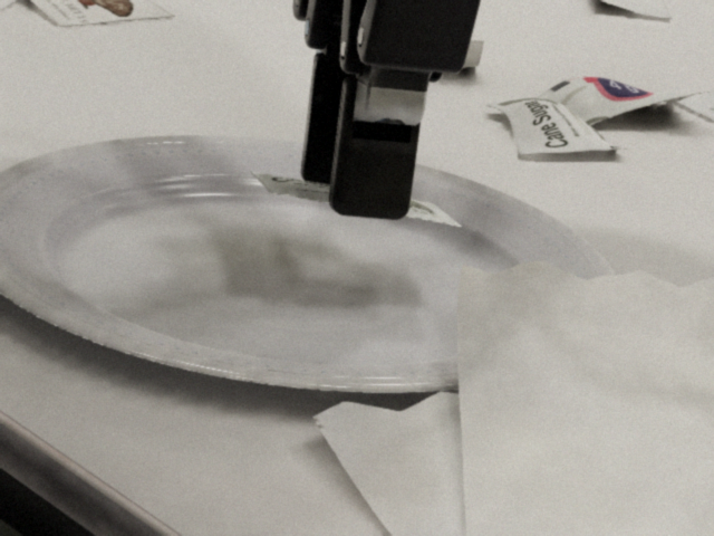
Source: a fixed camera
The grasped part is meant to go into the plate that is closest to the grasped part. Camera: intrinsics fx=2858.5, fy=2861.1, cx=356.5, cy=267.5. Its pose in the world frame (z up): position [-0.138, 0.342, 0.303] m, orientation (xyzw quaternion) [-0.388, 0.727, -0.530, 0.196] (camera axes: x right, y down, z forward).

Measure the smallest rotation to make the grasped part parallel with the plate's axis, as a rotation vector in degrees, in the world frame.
[-11, -6, 0]
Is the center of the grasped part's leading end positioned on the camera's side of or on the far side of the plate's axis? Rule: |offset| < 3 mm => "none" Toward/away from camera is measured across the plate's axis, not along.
Camera's side
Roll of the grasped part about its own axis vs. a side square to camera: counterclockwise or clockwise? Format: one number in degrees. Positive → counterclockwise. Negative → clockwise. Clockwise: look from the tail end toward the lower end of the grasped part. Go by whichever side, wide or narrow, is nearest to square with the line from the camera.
14
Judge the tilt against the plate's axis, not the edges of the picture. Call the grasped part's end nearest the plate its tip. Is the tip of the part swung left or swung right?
It's swung left.
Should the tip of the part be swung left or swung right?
It should be swung right.
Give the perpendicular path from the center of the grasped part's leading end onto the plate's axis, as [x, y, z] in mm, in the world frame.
[14.6, 7.6, 0.0]
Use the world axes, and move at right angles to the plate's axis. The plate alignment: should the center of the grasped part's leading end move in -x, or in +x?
+x
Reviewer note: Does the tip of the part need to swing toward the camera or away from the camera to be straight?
The tip needs to swing 12° away from the camera.
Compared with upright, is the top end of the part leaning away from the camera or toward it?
away
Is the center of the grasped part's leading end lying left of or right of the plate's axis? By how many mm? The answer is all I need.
Right, 15.3 mm
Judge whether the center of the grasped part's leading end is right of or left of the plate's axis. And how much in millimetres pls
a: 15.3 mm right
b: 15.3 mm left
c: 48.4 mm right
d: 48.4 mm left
a
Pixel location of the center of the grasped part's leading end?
[353, 199]
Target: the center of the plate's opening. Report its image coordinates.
[293, 246]
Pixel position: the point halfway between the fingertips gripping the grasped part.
[351, 202]
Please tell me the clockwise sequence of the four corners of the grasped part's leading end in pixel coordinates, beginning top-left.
[245, 171], [432, 205], [465, 228], [269, 194]
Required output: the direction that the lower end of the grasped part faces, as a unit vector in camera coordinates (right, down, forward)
[-0.21, 0.97, 0.15]
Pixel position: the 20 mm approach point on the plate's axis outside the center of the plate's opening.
[301, 181]
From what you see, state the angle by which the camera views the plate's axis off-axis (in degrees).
69°
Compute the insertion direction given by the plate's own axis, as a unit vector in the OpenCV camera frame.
[-0.13, 0.92, 0.36]
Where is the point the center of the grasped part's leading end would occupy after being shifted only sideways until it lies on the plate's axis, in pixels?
[301, 185]
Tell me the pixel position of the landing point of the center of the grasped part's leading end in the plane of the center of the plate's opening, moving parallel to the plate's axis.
[345, 261]
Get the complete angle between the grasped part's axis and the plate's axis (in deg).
13°
